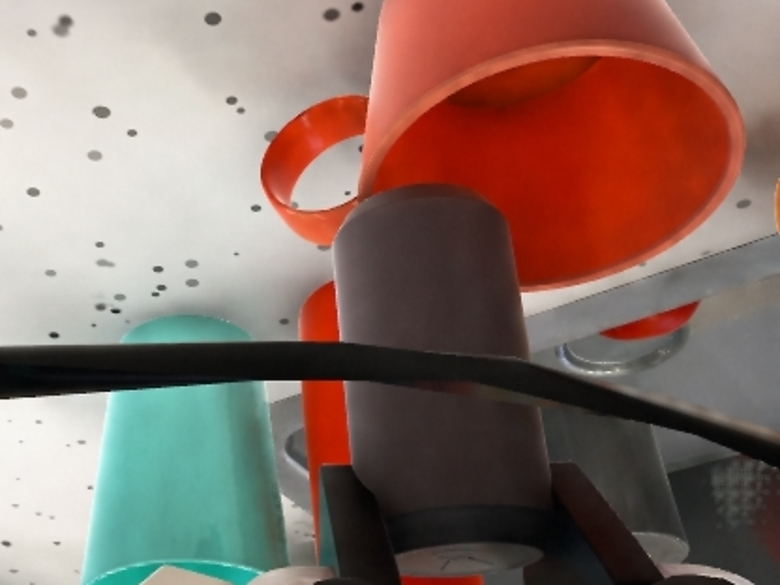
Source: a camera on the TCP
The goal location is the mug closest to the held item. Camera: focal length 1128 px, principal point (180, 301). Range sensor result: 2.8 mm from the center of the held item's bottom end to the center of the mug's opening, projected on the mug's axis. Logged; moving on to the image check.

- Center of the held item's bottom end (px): (416, 219)
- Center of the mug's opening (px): (545, 185)
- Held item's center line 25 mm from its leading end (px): (435, 365)
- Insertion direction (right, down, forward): [0.01, -0.81, 0.59]
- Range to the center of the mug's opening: 18.7 cm
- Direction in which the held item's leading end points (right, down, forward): [-0.02, -0.90, 0.43]
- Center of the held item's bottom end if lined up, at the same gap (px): (548, 199)
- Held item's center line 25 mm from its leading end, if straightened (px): (435, 350)
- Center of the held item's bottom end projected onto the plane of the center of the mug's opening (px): (414, 206)

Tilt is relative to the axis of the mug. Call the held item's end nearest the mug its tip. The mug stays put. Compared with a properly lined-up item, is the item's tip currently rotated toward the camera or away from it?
The tip is rotated 11° toward the camera.

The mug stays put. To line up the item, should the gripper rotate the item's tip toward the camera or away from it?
Rotate the tip 11° away from the camera.

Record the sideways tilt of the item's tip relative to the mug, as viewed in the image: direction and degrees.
Right, 2°

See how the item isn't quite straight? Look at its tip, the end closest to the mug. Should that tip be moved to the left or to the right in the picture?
Left
